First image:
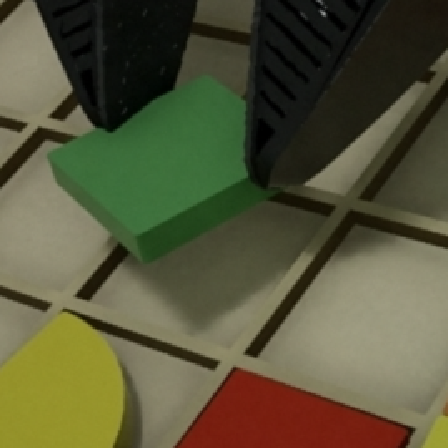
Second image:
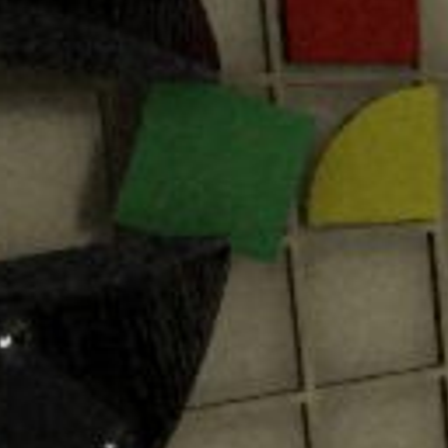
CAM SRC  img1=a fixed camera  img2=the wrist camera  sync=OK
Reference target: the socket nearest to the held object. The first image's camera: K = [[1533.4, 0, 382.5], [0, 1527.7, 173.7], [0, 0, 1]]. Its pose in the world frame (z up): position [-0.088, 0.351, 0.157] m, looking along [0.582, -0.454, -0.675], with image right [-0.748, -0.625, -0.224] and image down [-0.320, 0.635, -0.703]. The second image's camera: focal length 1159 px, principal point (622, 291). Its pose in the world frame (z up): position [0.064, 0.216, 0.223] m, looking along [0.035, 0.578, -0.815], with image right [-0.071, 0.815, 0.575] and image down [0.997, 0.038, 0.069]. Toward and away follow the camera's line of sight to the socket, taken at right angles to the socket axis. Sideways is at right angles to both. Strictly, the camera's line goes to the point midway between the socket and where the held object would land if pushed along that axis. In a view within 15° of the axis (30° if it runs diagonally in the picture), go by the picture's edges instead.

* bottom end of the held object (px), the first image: (181, 177)

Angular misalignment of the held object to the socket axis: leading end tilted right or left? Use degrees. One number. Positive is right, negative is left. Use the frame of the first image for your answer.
-7

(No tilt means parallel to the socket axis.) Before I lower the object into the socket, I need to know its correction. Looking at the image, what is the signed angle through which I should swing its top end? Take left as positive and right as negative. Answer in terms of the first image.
7°

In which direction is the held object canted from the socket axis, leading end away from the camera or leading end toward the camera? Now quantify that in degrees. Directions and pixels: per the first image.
toward, 5°

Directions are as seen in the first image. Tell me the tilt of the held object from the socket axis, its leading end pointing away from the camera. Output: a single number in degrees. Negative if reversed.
-5
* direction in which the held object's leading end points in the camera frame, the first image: [0.15, 0.80, 0.58]
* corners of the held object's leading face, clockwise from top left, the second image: (156, 68), (312, 119), (270, 263), (110, 220)
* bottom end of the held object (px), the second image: (214, 168)

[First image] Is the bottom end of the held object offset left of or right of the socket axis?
right

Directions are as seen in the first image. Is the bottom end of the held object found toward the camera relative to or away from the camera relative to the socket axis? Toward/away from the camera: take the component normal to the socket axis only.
away

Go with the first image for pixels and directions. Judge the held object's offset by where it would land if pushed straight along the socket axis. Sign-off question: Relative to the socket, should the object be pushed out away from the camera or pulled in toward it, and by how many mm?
In toward the camera, 2 mm

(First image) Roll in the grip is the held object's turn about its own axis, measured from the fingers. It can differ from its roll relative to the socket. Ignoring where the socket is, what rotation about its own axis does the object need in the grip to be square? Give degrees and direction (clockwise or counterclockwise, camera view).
18° counterclockwise

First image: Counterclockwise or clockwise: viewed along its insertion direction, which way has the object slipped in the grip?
It has slipped clockwise in the grip.
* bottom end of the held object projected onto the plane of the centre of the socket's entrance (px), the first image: (209, 240)
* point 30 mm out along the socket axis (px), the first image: (135, 95)
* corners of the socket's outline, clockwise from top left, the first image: (184, 163), (338, 205), (229, 351), (72, 297)
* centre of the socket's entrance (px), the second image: (205, 164)
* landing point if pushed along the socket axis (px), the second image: (194, 169)
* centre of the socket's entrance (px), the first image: (205, 251)

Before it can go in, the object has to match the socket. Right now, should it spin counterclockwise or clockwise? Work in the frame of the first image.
counterclockwise

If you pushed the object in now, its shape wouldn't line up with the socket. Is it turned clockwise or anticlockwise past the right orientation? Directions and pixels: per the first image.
It's turned clockwise past it.

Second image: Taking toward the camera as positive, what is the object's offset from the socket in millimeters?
2 mm

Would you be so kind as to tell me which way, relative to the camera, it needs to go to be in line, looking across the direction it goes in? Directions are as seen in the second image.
Away from the camera
